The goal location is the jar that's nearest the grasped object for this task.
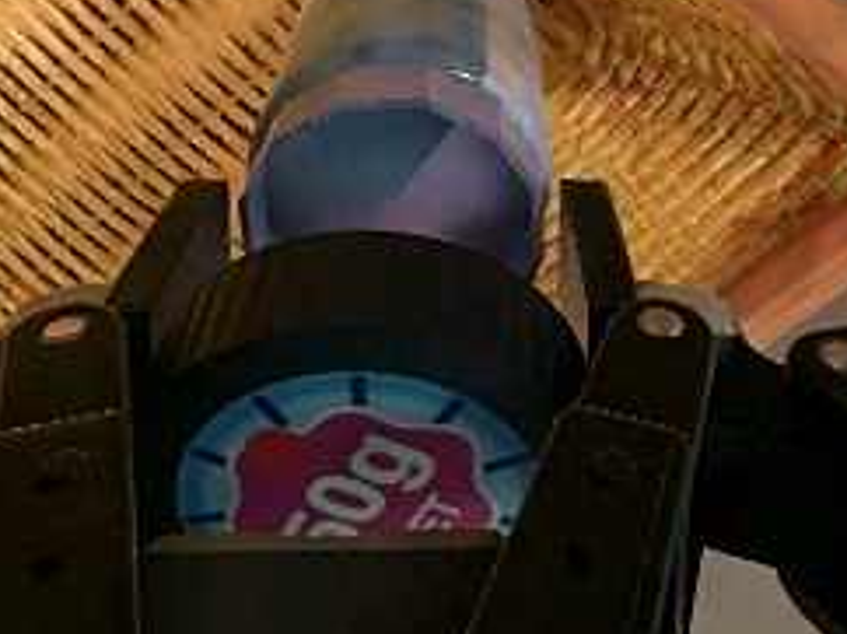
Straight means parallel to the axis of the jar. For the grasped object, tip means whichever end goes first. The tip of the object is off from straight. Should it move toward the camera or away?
away
